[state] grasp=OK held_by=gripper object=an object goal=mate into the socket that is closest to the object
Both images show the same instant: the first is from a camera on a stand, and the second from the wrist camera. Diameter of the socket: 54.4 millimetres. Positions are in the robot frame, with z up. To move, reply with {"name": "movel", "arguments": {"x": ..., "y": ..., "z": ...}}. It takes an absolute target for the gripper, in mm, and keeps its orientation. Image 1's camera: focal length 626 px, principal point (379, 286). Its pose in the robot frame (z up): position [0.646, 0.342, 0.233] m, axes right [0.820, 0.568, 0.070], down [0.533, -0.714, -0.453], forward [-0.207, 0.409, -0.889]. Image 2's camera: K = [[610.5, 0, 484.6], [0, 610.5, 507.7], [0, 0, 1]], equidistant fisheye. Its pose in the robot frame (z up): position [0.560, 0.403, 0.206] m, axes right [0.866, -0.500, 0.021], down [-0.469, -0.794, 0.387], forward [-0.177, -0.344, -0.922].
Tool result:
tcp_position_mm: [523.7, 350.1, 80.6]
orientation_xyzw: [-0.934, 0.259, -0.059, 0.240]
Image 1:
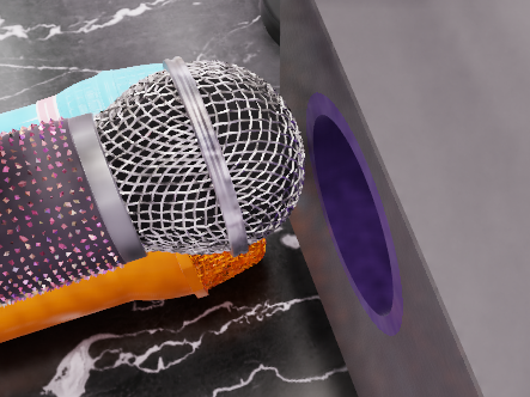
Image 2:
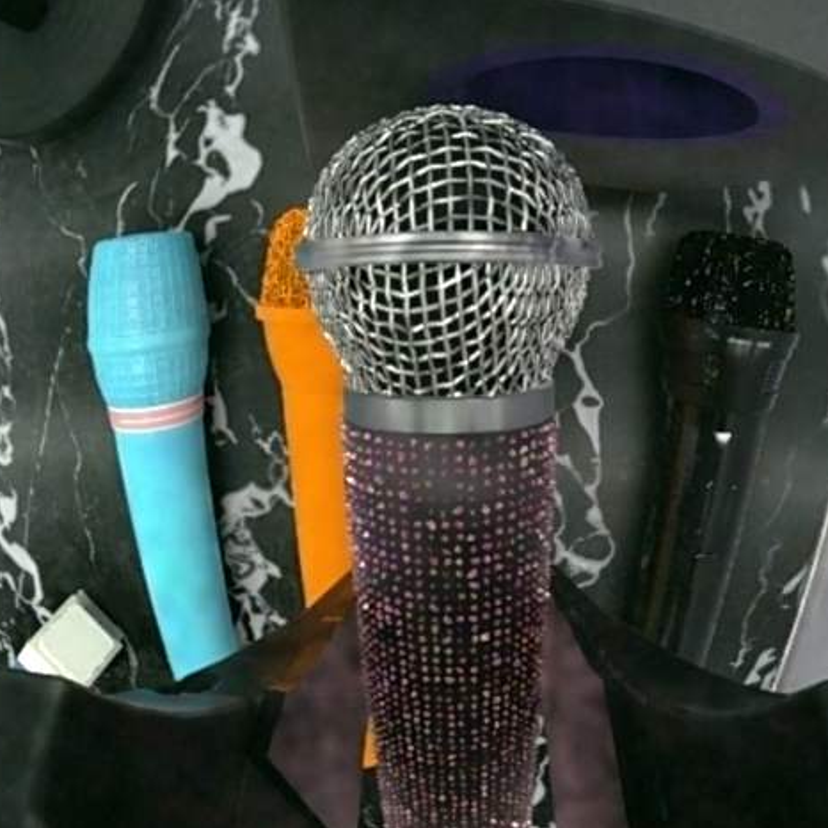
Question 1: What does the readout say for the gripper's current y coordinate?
350.1 mm

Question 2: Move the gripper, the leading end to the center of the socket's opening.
{"name": "movel", "arguments": {"x": 549.6, "y": 338.6, "z": 76.6}}

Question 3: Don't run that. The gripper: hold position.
{"name": "movel", "arguments": {"x": 523.7, "y": 350.1, "z": 80.6}}
